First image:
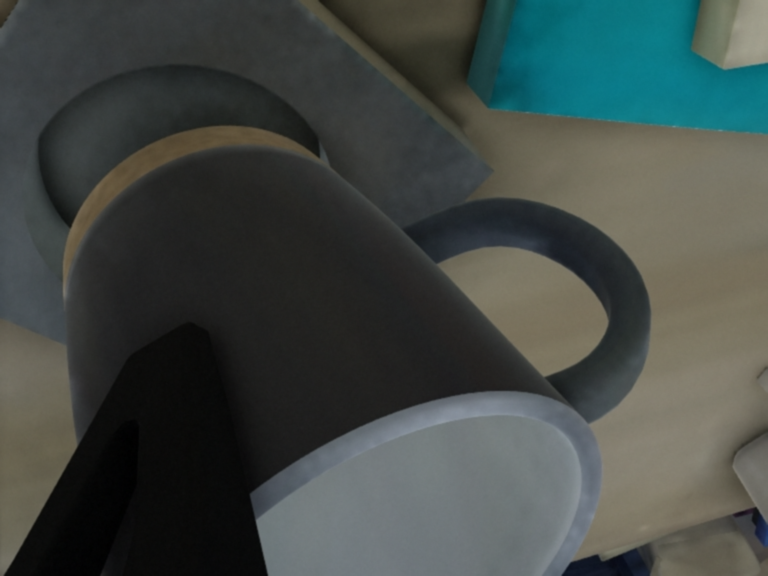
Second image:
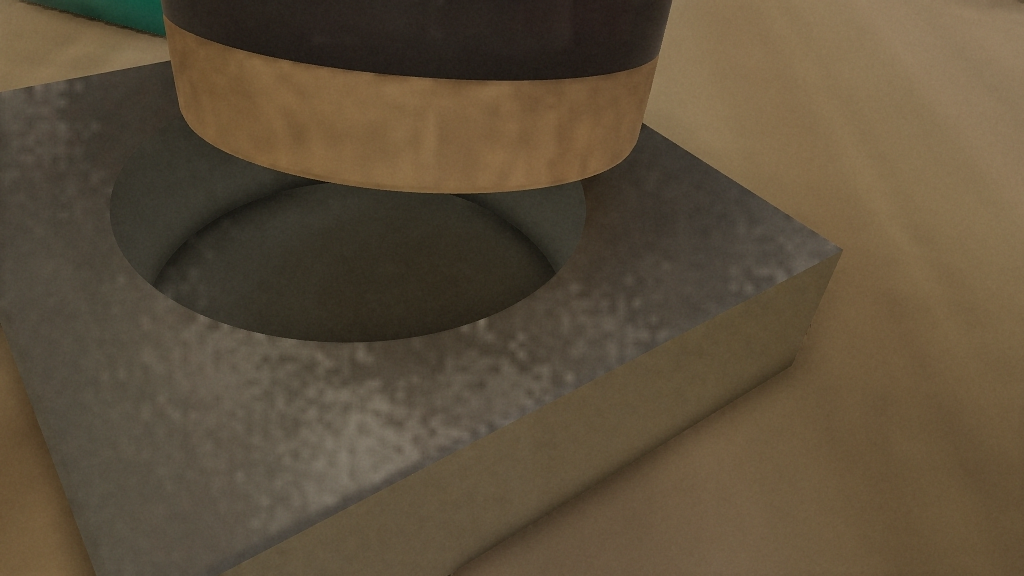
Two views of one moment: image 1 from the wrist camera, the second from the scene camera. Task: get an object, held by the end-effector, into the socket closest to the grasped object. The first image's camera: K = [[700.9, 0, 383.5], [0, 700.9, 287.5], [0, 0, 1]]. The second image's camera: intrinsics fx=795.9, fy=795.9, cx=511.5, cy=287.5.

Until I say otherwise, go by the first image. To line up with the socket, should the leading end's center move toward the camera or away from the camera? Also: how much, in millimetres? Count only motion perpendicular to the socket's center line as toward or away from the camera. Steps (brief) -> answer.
The first image: leading end at [217, 260], socket at [187, 212]
The second image: leading end at [416, 111], socket at [358, 181]
Let g be the gap along the axis, d the offset away from the first image's camera, and s the offset to the right in the first image
s ≈ 7.0 mm
In the first image it looks 12.4 mm out along the axis: 0.51 g + 0.86 d - 0.03 s = 12.4
In the second image it looks 11.3 mm out along the axis: 0.84 g - 0.23 d + 0.49 s = 11.3
Solving: g = 11.5 mm, d = 7.8 mm
Final answer: toward, 7.8 mm
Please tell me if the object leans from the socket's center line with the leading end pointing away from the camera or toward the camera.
away
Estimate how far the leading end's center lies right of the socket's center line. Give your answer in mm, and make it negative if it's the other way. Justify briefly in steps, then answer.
Leading end at [217, 260], socket at [187, 212]
Gap along the axis ≈ 11.6 mm
Pushed straight in, it lands at [215, 236]
Its miss has a component of 26.8 px right
Scale that way ≈ 3.85 px/mm
Offset = 26.8 / 3.85 = 7.0 mm
Final answer: 7.0
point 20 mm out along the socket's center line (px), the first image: [188, 254]
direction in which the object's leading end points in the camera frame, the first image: [-0.42, -0.54, 0.73]
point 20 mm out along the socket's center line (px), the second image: [353, 72]
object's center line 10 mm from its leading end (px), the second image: [418, 51]
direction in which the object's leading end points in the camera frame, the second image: [-0.09, 0.88, 0.47]
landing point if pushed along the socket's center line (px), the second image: [415, 171]
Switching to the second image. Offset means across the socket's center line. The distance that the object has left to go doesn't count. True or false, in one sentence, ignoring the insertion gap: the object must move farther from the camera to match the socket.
False, it must not move farther from the camera.
